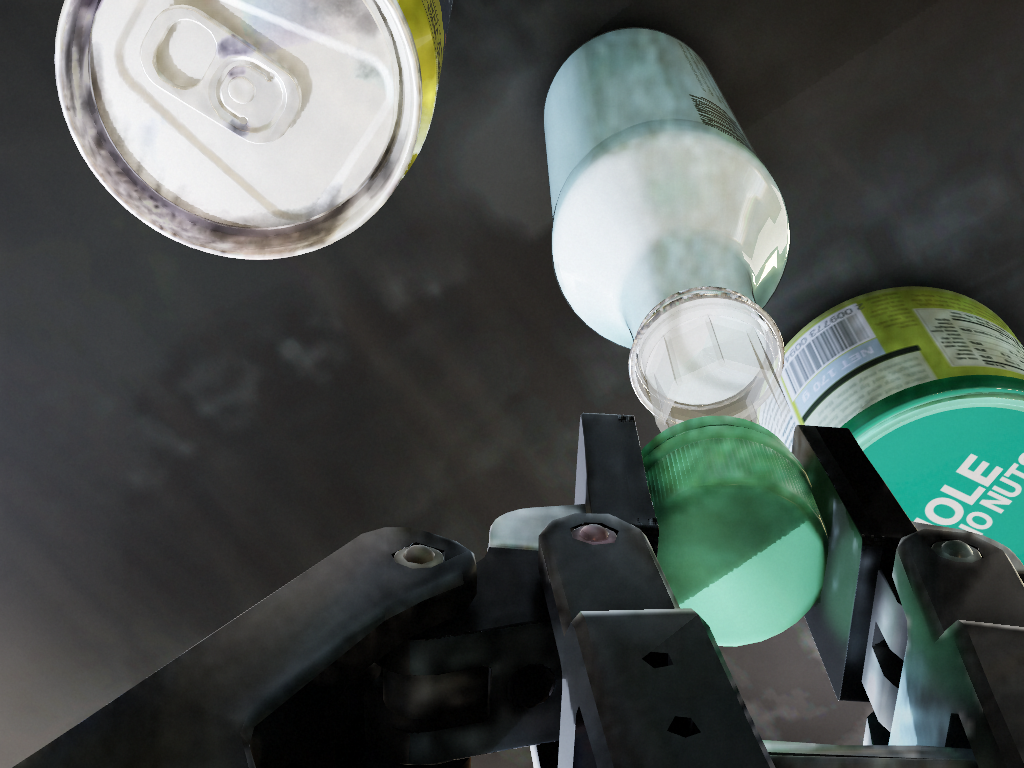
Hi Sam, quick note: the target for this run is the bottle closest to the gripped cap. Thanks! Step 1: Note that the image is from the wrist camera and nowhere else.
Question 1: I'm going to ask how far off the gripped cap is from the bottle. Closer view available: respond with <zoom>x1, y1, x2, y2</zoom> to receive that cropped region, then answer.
<zoom>450, 230, 890, 670</zoom>
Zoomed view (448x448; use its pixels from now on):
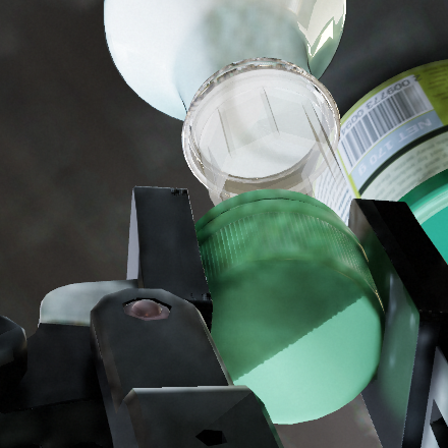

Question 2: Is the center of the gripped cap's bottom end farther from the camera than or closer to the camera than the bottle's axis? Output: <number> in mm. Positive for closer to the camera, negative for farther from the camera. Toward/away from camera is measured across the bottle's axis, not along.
2.3
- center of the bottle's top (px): [278, 190]
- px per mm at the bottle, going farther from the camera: 5.5
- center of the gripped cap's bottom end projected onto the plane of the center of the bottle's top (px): [245, 186]
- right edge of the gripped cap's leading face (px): [356, 246]
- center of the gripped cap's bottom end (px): [267, 270]
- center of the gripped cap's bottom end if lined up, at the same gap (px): [304, 274]

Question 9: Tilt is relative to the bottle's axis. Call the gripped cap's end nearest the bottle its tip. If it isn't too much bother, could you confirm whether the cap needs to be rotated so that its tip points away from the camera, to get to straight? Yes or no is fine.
No
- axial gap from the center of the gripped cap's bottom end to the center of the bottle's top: 22.1 mm
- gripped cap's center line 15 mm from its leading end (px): [282, 327]
